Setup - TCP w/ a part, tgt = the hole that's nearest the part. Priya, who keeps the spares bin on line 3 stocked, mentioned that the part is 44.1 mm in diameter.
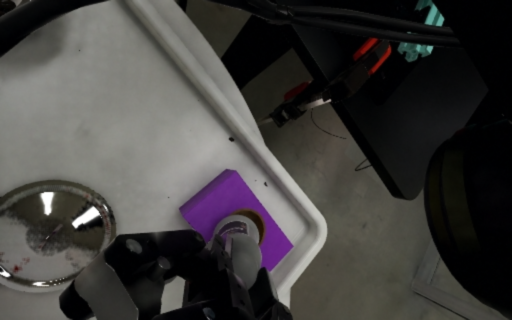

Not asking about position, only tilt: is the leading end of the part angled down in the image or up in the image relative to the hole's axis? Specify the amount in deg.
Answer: 1 deg up
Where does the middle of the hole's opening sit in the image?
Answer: (243, 232)
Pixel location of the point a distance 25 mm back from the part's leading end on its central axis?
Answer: (236, 247)
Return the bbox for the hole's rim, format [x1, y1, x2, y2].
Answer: [222, 210, 263, 254]
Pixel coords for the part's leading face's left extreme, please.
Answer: (212, 237)
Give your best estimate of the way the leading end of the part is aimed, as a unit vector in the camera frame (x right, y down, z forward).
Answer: [-0.09, -0.04, 1.00]
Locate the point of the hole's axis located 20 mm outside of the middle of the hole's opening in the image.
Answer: (251, 238)
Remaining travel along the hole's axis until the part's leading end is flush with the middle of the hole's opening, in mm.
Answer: 11.7 mm
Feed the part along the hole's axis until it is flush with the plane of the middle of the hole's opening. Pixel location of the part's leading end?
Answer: (232, 233)
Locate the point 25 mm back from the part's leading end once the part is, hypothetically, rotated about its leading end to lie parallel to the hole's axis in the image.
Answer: (245, 246)
